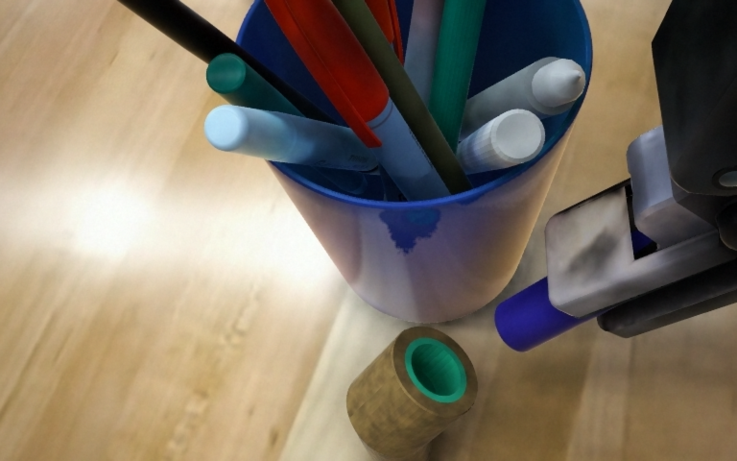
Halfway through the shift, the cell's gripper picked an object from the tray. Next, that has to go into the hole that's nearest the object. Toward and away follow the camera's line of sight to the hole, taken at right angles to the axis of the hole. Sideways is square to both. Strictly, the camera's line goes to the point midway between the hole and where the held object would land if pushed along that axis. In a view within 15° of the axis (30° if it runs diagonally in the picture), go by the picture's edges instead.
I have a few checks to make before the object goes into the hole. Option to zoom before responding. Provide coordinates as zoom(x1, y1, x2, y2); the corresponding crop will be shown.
zoom(360, 231, 590, 461)
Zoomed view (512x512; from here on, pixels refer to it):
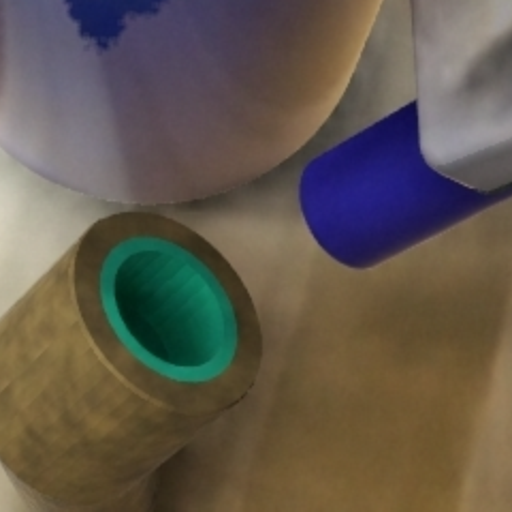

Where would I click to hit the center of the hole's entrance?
[169, 307]

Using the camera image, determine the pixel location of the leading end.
[340, 215]

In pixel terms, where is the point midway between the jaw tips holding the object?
[493, 102]

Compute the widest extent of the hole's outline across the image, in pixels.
132 px

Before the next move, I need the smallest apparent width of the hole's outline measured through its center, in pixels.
90 px

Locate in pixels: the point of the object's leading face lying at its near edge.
[313, 240]

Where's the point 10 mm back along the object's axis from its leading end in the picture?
[413, 175]

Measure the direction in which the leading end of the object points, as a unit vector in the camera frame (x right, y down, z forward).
[-0.60, 0.47, 0.65]

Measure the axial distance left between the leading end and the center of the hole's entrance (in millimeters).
24.2 mm

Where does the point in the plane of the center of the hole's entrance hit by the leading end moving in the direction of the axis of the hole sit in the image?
[210, 327]

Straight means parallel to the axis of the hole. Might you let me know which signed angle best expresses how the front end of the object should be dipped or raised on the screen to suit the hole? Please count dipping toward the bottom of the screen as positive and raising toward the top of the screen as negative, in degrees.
+10°

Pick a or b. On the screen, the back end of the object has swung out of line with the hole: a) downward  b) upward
a

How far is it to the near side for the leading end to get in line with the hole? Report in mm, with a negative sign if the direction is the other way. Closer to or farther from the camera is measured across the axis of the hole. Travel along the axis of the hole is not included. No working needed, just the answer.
+2.8

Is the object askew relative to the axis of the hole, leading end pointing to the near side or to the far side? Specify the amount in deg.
Near side, 2°
